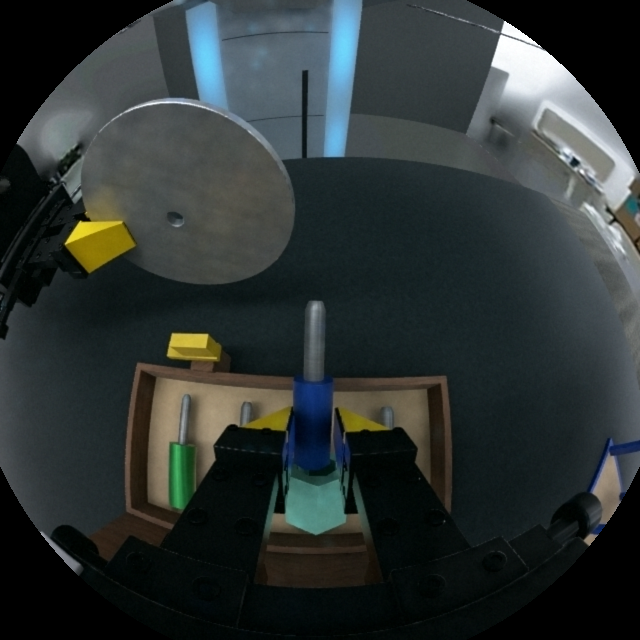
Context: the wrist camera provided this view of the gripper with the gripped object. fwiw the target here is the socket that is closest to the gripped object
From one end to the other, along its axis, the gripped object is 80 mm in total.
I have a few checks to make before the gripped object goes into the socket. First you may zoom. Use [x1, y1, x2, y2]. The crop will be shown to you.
[220, 290, 420, 490]
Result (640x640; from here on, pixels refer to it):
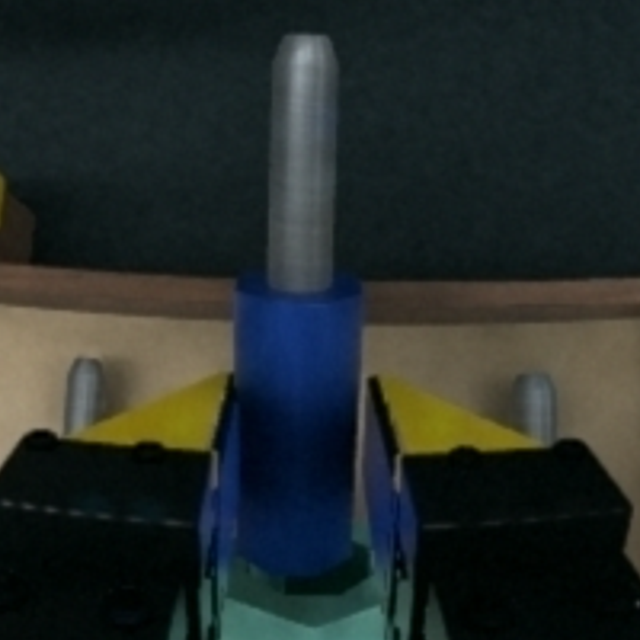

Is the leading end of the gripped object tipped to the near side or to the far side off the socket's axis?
far side

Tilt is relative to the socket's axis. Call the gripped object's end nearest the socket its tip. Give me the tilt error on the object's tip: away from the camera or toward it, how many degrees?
Away from the camera, 3.1°

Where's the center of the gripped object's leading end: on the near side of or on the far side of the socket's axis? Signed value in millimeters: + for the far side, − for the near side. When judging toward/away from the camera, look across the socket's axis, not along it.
1

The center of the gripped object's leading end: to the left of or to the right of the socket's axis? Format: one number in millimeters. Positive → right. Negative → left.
-3

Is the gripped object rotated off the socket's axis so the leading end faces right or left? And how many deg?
left, 0.1°

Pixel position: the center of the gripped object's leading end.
(293,544)

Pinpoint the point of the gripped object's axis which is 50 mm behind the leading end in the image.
(300,249)

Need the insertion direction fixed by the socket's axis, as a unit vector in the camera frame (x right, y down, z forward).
[-0.03, 1.00, -0.02]

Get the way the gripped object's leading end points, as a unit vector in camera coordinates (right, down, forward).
[-0.03, 1.00, 0.04]

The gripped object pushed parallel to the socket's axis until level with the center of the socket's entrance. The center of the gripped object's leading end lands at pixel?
(292,559)

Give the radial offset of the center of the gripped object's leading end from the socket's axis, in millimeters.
3 mm
